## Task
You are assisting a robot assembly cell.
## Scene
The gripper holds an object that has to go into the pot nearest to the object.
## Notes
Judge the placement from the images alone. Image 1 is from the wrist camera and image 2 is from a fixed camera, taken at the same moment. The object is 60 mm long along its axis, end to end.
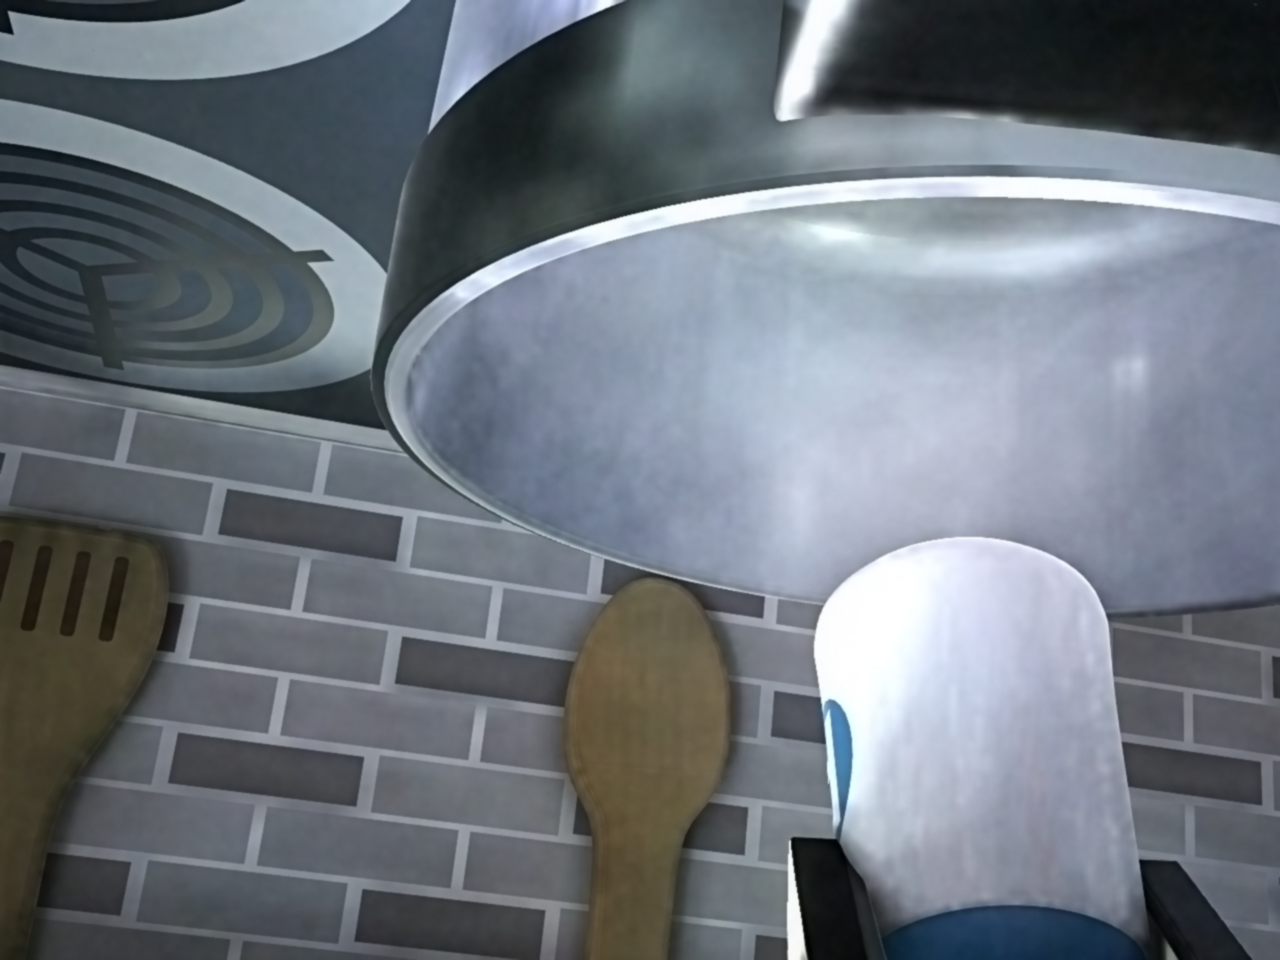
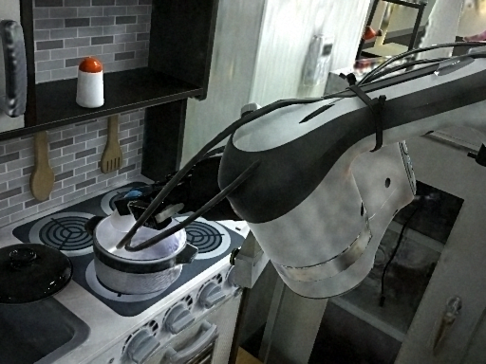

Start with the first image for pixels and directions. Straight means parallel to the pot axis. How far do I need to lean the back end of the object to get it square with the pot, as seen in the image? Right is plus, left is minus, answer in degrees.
-6.9°
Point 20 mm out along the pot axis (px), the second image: (142, 220)
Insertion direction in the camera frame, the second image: [-0.15, 0.88, 0.46]
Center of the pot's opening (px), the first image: (957, 477)
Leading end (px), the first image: (956, 621)
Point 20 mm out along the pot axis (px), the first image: (950, 663)
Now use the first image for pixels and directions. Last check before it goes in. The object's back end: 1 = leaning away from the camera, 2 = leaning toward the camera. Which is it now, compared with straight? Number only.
2
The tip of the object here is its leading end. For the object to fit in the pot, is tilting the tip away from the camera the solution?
No
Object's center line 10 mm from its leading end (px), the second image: (124, 218)
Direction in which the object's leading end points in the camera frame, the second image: [-0.52, 0.63, 0.57]
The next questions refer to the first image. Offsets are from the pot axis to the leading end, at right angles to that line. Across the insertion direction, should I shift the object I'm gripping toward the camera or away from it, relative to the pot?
I should shift it toward the camera.
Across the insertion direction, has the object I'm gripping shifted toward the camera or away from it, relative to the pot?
It has shifted away from the camera.
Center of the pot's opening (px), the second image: (141, 233)
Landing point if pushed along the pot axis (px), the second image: (121, 227)
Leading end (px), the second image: (121, 222)
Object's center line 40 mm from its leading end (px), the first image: (993, 923)
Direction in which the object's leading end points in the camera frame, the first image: [0.05, -0.71, 0.71]
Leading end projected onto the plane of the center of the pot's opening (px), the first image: (958, 554)
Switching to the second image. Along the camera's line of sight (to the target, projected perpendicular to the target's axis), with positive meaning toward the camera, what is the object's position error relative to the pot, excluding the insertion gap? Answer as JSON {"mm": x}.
{"mm": -11}
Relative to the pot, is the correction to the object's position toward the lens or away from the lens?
Toward the lens
